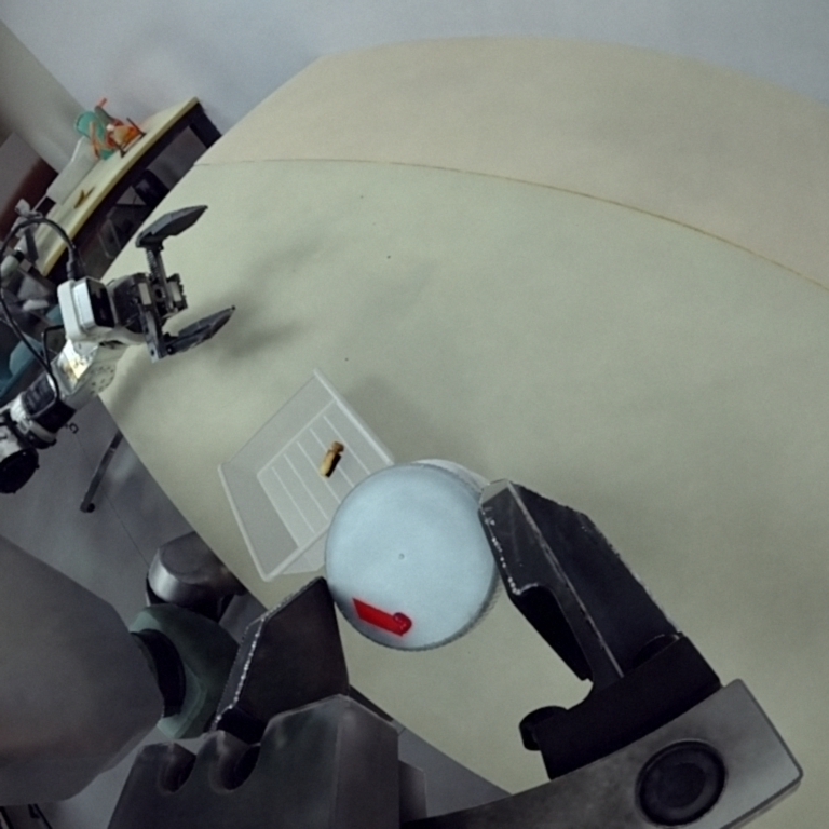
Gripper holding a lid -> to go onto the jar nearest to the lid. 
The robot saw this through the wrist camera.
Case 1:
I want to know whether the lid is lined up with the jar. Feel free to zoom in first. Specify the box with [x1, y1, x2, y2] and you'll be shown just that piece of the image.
[270, 400, 620, 750]
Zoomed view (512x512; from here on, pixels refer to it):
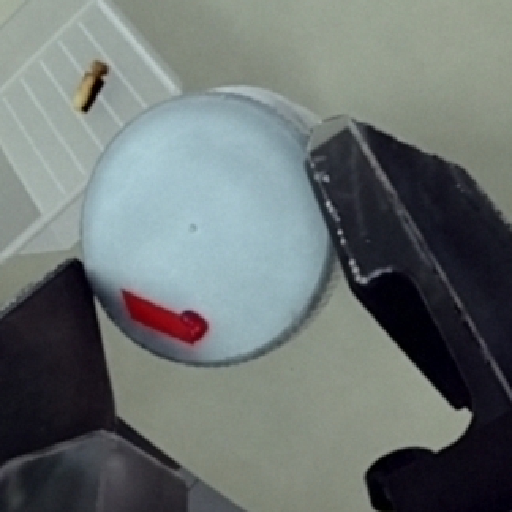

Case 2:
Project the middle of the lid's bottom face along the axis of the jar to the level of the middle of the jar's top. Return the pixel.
(240, 233)

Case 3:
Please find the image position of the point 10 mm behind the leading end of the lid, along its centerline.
(191, 228)

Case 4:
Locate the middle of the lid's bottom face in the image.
(214, 229)

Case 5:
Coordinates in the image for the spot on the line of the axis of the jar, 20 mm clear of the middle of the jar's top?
(194, 171)

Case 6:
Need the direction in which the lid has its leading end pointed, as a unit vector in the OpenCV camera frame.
[0.41, 0.32, 0.86]

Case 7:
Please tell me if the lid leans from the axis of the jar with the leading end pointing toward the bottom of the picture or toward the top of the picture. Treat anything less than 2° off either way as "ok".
up

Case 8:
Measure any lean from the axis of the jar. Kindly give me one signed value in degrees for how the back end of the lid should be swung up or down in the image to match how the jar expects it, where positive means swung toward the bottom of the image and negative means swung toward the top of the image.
-3°

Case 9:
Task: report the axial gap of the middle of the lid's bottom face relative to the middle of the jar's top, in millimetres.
17 mm

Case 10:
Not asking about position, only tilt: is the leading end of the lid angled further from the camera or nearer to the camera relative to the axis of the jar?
nearer

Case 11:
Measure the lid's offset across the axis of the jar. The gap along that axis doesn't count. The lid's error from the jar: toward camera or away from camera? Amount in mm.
Toward camera, 6 mm.

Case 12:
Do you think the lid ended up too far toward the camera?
Yes

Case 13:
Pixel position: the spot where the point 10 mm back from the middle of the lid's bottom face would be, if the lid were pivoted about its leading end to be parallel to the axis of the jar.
(196, 226)
